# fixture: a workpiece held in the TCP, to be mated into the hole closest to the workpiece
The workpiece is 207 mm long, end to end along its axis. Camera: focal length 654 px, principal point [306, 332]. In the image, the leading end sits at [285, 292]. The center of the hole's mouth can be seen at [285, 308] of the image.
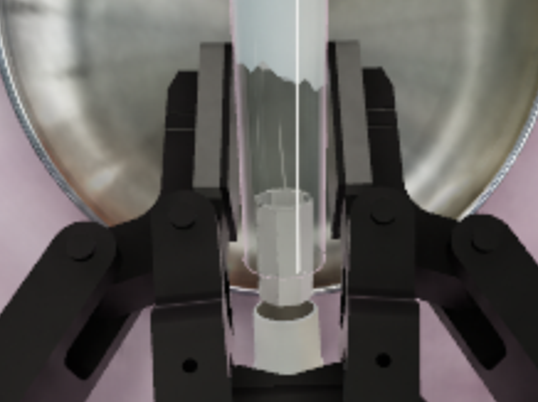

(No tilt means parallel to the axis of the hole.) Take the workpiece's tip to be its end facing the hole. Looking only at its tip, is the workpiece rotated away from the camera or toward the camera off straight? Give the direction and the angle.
Away from the camera, 5°
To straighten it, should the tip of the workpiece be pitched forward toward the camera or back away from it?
The tip should be pitched forward toward the camera.
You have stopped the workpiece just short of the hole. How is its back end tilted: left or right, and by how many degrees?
Right, 2°
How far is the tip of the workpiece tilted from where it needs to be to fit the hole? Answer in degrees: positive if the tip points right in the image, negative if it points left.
-2°
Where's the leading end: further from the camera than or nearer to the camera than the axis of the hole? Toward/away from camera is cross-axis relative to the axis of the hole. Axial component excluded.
Nearer
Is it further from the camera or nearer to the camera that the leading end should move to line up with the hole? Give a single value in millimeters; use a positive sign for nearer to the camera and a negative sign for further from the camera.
-6.8
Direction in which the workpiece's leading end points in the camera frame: [0.00, 0.84, 0.54]
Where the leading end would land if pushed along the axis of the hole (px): [286, 319]
